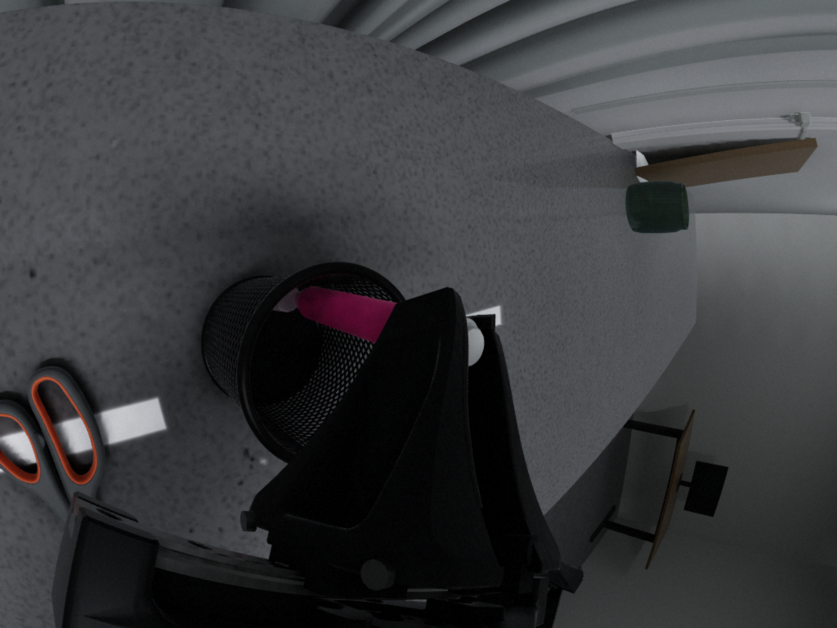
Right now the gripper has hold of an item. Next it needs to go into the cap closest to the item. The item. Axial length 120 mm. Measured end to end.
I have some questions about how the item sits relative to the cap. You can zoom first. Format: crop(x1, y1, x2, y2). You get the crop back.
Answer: crop(250, 250, 350, 350)
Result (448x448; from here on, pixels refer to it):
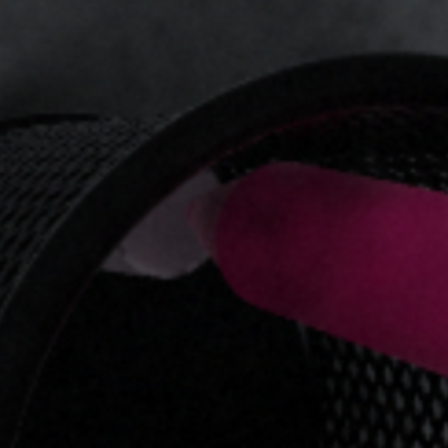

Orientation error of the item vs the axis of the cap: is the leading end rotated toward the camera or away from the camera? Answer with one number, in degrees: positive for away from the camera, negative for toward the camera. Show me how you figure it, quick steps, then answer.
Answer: If it were straight, the item would be seen about 24° from end-on
It's seen about 24° from end-on
Its tail end leans 24 - 24 = 0°
So: 0

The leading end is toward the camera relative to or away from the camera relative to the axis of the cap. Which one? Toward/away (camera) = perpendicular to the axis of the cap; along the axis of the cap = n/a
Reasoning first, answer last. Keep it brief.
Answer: Leading end at (195, 211), cap at (167, 213)
Gap along the axis ≈ 13.0 mm
Pushed straight in, it lands at (153, 207)
Its miss has a component of 14.4 px toward the camera
Scale that way ≈ 7.42 px/mm
Offset = 14.4 / 7.42 = 1.9 mm
So: toward

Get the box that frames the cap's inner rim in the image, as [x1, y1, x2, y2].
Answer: [113, 154, 219, 271]

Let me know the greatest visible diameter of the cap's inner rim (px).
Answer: 118

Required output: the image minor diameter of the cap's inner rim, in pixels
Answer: 106

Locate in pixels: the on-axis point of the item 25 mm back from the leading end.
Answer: (291, 239)

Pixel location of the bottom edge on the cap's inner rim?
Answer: (162, 271)

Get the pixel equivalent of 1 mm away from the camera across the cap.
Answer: 7.4

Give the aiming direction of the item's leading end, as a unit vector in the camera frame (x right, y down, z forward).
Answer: [-0.66, -0.15, 0.73]

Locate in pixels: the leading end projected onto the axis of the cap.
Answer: (210, 216)

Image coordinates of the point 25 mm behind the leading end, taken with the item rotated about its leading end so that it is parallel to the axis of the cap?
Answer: (294, 219)
